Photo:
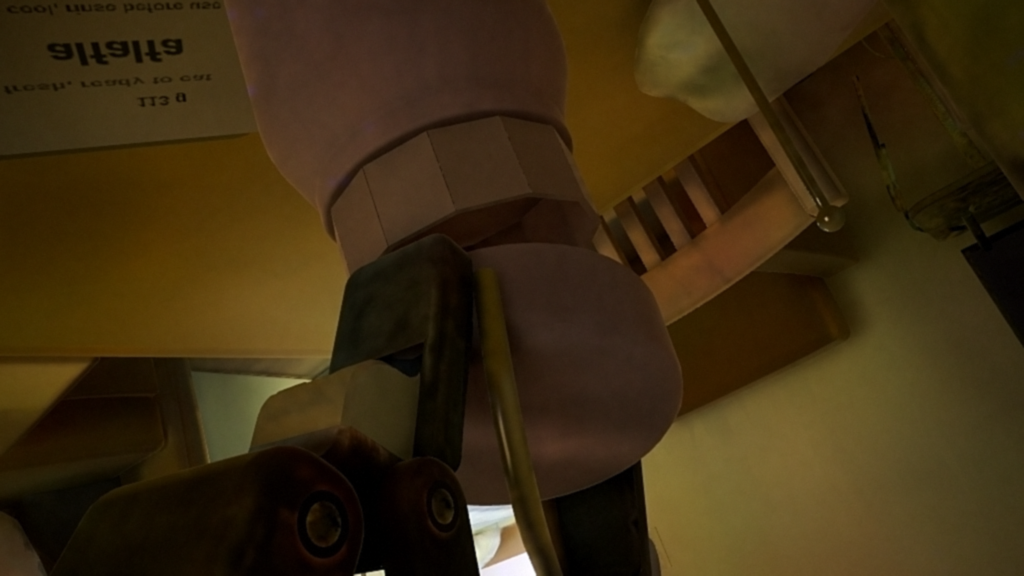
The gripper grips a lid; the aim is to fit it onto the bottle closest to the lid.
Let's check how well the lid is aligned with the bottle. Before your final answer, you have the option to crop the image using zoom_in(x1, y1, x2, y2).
zoom_in(140, 46, 670, 576)
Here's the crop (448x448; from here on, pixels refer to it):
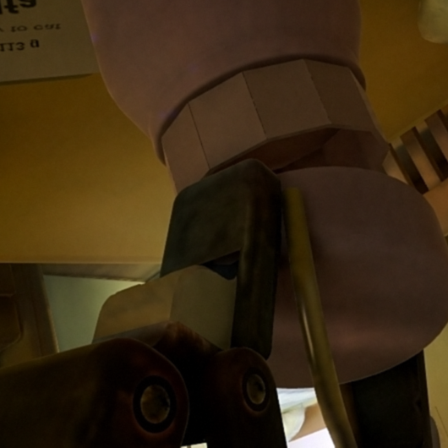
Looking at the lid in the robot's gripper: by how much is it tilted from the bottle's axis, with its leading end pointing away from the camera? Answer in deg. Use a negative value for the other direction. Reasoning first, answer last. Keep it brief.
If it were straight, the lid would be seen about 74° from end-on
It's seen about 54° from end-on
Its back end leans 74 - 54 = 20° closer to the camera, so its leading end points farther from the camera
Answer: 20
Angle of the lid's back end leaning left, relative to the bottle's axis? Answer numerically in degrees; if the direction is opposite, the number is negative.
9
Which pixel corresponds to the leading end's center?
[313, 256]
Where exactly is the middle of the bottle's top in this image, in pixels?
[287, 186]
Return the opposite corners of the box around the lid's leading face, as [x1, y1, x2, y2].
[182, 164, 438, 325]
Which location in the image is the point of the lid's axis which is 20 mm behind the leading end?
[326, 332]
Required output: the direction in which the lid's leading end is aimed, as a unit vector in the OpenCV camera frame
[-0.14, -0.74, 0.66]
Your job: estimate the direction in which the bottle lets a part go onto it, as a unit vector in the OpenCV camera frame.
[-0.34, -0.87, 0.35]
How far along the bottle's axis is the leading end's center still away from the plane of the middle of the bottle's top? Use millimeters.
18.7 mm
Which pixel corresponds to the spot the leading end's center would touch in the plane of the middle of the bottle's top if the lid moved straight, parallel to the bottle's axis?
[287, 187]
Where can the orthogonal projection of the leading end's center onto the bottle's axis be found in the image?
[313, 256]
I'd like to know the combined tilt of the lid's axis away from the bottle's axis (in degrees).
23
